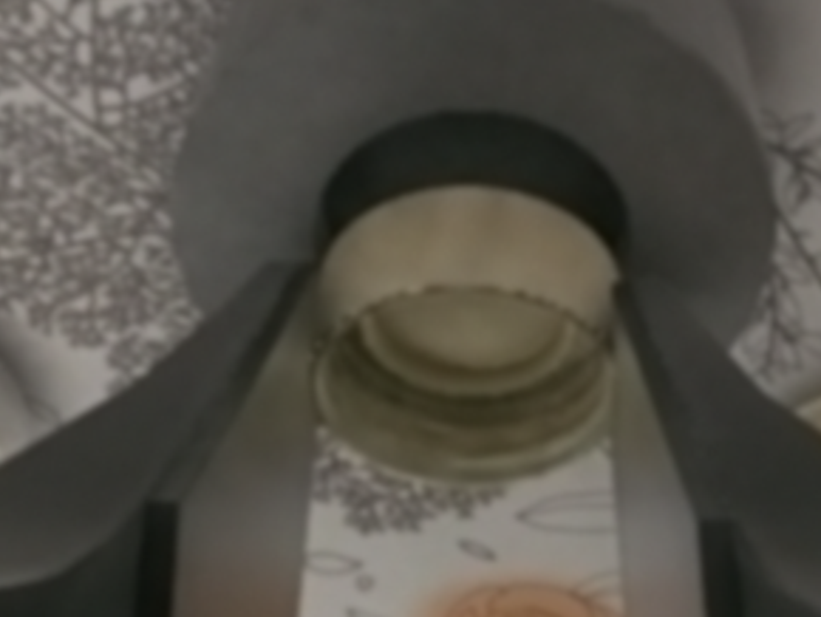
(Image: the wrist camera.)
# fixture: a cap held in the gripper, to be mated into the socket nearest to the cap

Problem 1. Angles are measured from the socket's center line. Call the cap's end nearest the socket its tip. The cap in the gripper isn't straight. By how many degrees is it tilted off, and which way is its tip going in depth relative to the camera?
8°, tip toward the camera
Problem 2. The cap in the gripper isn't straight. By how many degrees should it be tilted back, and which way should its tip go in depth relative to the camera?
8°, tip away from the camera
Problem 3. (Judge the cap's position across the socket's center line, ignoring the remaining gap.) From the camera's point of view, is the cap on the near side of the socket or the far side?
The far side.
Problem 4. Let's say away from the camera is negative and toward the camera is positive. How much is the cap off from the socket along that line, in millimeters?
-3 mm
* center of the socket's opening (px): (471, 245)
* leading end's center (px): (470, 294)
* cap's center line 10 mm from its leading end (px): (467, 369)
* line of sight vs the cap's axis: 47 deg
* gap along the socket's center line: 4 mm
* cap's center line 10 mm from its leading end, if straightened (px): (466, 359)
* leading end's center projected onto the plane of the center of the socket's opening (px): (471, 269)
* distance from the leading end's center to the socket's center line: 3 mm
